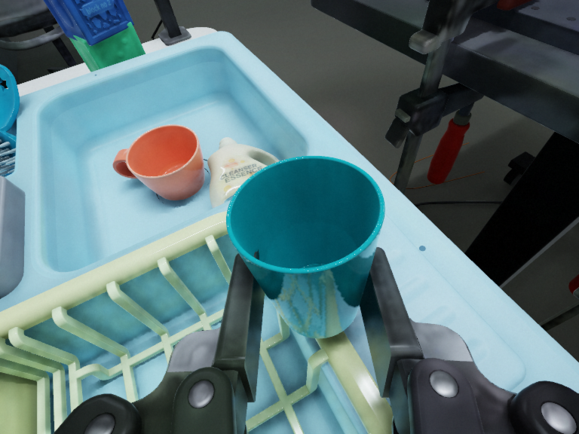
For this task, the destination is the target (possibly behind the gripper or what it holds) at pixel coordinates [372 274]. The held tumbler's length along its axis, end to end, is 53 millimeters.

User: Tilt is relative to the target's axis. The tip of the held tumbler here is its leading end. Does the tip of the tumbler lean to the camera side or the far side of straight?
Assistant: It leans to the camera side, by 5°.

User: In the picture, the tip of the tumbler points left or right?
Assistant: right

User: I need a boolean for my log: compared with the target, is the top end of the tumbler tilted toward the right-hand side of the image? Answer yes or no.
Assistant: no

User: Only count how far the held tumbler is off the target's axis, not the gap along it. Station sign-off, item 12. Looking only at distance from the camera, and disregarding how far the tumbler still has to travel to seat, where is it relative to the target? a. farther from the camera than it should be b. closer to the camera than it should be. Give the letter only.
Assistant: b

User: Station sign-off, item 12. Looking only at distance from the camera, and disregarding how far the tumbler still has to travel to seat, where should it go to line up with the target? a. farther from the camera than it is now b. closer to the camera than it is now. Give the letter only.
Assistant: a

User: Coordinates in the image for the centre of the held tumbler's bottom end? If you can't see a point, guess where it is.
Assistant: (318, 299)

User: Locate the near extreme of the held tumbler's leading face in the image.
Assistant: (310, 338)

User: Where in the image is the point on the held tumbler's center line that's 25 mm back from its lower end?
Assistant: (312, 263)

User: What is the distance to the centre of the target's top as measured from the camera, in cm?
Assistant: 14.5 cm

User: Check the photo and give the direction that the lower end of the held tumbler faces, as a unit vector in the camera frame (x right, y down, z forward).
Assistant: [0.15, 0.66, 0.74]

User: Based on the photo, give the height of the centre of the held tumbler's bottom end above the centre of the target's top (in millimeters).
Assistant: 14

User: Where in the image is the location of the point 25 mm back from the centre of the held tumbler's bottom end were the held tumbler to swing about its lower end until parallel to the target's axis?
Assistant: (316, 269)

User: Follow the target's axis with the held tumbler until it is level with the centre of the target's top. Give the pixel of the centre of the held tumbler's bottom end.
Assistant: (319, 311)

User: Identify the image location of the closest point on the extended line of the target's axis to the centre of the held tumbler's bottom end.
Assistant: (376, 259)

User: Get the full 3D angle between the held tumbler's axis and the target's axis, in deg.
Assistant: 6
